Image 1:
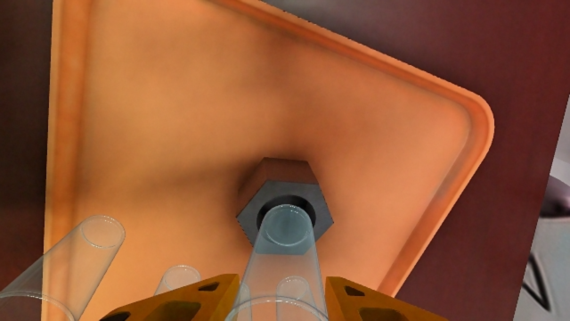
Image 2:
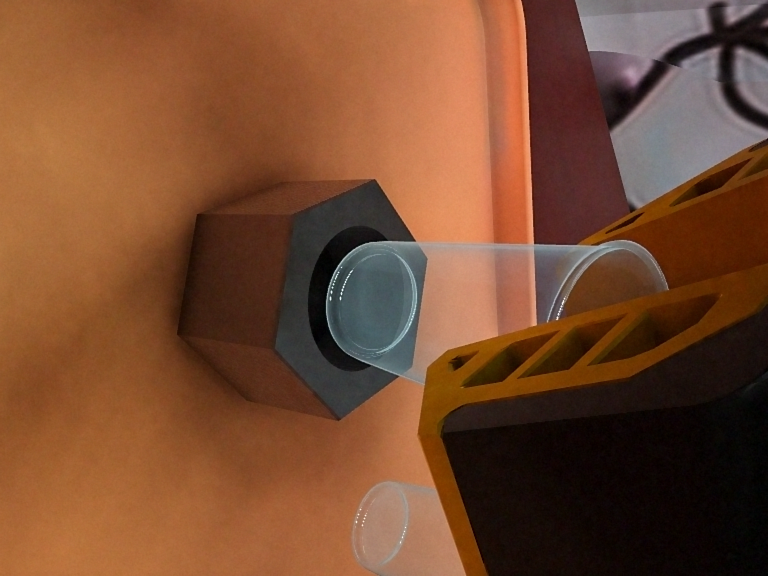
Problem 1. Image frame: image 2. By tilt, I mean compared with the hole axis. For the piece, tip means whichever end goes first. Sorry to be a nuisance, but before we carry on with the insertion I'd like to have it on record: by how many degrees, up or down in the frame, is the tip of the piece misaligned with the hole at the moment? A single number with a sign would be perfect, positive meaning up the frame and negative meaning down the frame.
+4°
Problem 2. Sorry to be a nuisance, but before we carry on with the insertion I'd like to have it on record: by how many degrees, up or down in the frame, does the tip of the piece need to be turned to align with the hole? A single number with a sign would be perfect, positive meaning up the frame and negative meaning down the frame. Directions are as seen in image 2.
-4°
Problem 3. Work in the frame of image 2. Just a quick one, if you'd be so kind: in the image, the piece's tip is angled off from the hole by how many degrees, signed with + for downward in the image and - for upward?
-4°
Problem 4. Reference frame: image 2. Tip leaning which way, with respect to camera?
Away from the camera.
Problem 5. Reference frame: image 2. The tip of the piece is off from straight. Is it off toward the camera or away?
away
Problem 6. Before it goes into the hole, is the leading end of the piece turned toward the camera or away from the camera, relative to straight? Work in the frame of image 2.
away
